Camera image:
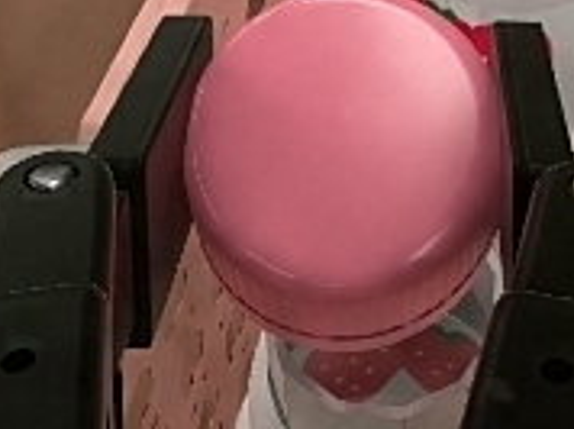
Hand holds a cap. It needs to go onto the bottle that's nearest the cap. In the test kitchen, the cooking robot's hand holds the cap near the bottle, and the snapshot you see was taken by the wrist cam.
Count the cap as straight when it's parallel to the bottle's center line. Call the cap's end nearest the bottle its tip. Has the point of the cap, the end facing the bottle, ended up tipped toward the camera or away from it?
Away from it
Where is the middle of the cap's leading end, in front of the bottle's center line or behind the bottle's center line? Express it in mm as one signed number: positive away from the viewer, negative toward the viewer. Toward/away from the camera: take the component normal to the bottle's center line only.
-0.7
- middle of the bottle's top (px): [384, 291]
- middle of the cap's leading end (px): [348, 181]
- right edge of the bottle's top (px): [505, 279]
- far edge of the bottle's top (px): [377, 186]
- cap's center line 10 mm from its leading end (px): [345, 144]
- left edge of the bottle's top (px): [262, 302]
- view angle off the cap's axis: 25°
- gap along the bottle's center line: 24.0 mm
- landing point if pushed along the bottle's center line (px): [357, 298]
